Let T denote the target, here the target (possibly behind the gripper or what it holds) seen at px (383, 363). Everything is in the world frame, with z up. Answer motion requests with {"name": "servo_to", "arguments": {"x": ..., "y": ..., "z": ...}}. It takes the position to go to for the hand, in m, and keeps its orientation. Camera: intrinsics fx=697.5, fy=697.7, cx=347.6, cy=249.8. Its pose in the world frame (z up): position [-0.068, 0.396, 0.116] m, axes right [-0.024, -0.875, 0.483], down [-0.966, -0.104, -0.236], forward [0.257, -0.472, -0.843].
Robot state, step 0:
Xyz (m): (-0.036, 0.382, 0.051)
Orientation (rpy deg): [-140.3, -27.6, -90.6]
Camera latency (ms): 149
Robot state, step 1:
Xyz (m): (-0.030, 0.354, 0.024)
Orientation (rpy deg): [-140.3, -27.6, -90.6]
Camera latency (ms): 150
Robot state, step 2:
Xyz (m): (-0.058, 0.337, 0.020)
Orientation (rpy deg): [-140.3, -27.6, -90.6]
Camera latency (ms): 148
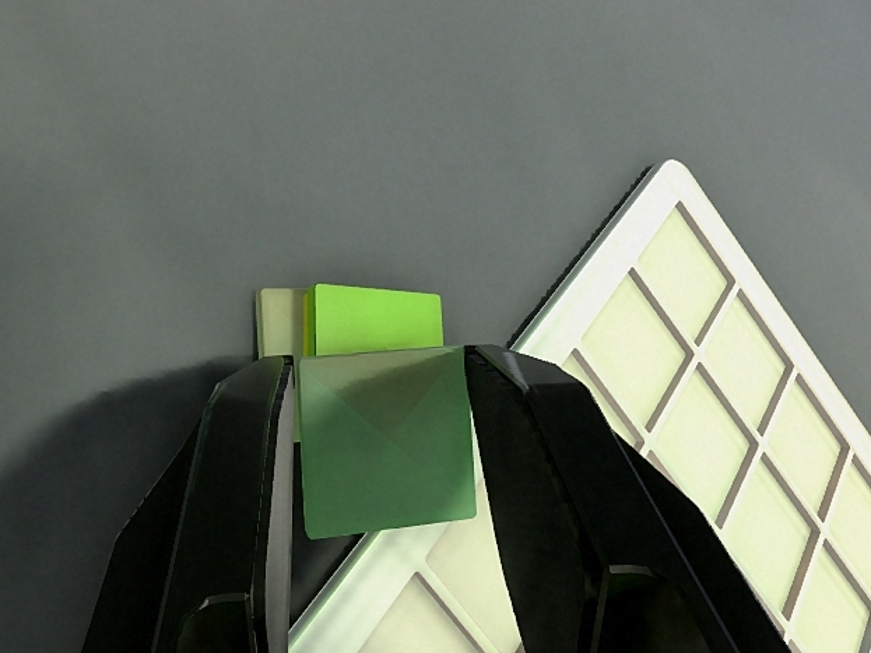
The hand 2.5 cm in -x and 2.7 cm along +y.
{"name": "servo_to", "arguments": {"x": -0.083, "y": 0.364, "z": 0.020}}
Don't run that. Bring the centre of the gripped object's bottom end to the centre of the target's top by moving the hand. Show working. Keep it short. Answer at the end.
Now at (-0.058, 0.337, 0.020)
Move by (0.012, -0.006, -0.009)
x: -0.058 + 0.012 = -0.046
y: 0.337 - 0.006 = 0.331
z: 0.020 - 0.009 = 0.011
Answer: {"name": "servo_to", "arguments": {"x": -0.046, "y": 0.331, "z": 0.011}}
